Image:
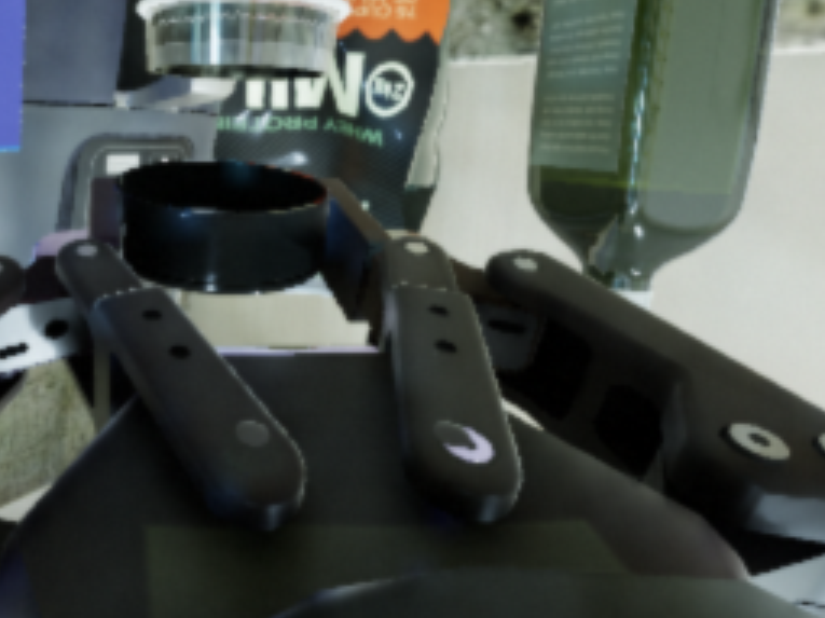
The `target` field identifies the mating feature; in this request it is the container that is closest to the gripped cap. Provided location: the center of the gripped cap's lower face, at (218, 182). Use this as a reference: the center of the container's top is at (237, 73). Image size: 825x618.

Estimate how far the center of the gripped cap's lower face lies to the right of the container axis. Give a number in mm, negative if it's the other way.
-3

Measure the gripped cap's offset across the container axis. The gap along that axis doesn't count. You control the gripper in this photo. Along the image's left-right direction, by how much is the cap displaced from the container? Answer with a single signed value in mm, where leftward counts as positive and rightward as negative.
+3 mm

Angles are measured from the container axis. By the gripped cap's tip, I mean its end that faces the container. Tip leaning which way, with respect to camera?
Toward the camera.

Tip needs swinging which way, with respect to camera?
Away from the camera.
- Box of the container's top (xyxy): [148, 63, 330, 80]
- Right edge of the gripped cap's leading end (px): (329, 188)
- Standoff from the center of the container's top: 29 mm
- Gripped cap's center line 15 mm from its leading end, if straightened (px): (215, 240)
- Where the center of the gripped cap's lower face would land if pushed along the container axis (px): (225, 68)
